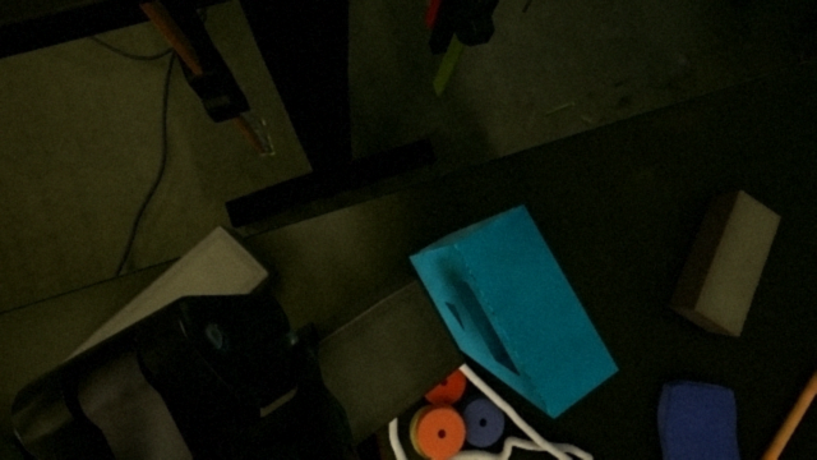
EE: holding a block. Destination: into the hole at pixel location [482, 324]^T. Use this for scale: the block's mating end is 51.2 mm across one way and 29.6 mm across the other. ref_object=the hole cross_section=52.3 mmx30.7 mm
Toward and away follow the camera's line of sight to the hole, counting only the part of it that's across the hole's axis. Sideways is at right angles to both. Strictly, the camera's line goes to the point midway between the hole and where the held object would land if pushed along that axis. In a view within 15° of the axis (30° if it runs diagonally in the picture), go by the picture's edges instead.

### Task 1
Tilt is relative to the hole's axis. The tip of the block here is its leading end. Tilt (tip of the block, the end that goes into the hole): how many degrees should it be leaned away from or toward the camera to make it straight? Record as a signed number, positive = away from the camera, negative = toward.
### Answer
-4°
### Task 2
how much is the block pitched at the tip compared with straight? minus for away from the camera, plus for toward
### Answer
-4°
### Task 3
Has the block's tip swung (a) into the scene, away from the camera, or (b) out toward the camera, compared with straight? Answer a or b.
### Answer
a
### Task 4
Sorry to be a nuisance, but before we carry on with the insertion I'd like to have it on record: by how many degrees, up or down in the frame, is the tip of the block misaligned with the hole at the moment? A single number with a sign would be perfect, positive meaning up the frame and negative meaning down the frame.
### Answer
+3°
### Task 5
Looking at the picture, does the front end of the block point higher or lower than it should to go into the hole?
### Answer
higher
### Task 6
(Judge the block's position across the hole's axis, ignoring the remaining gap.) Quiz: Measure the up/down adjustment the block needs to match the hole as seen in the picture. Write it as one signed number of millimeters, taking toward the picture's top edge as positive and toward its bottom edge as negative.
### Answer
-17.9 mm
